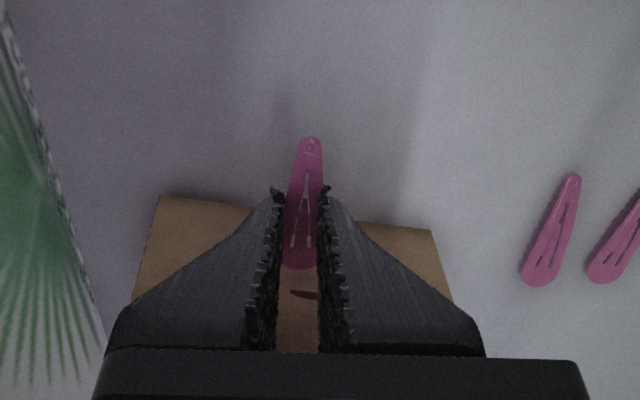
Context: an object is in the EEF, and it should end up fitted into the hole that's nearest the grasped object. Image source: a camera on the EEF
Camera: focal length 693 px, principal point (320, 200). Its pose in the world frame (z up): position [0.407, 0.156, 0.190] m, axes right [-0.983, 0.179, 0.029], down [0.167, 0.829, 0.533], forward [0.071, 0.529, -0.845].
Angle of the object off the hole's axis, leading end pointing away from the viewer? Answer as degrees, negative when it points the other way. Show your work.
If it were straight, the object would be seen about 53° from end-on
It's seen about 42° from end-on
Its back end leans 53 - 42 = 11° toward the viewer, so its leading end points away from the viewer
=> 11
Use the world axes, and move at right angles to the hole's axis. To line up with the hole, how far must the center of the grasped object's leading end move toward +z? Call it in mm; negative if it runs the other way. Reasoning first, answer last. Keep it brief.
Move to the right ≈ 5.9 mm, along [-0.92, 0.35, 0.15]
Move away from the viewer ≈ -2.4 mm, along [-0.14, 0.05, -0.99]
z: 5.9 × 0.15 + -2.4 × -0.99 = 3.3 mm
=> 3.3
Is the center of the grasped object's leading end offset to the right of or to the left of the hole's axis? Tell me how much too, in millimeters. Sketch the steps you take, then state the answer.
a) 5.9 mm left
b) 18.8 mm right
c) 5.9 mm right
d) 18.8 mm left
Leading end at (298, 269), hole at (314, 295)
Gap along the axis ≈ 5.9 mm
Pushed straight in, it lands at (294, 286)
Its miss has a component of 21.3 px to the left
Scale that way ≈ 3.58 px/mm
Offset = 21.3 / 3.58 = 5.9 mm
=> a
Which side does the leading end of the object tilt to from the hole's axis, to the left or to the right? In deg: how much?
Right, 4°
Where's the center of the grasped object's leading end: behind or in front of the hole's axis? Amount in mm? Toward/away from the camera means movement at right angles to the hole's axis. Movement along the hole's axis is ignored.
Behind, 2.4 mm
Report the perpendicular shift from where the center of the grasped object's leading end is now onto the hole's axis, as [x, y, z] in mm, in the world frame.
[-5.1, 2.0, 3.2]
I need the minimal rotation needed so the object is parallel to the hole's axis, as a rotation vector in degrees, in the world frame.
[10, -4, -6]
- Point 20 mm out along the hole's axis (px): (327, 237)
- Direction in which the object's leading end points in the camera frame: [-0.09, 0.73, 0.68]
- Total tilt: 12°
